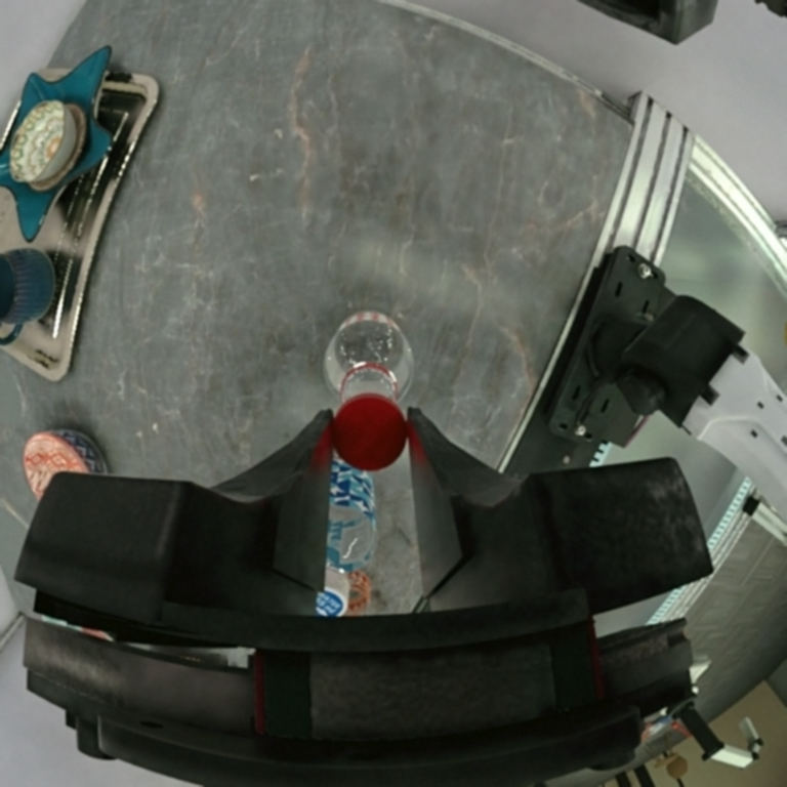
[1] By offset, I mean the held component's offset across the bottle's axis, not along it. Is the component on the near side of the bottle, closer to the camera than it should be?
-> No

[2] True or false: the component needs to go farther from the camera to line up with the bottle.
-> False

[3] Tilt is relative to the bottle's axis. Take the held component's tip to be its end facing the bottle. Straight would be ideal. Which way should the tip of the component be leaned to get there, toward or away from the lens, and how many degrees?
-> Toward the lens, 10°

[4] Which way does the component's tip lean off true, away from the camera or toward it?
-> Away

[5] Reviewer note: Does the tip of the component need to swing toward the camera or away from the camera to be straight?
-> The tip needs to swing 10° toward the camera.
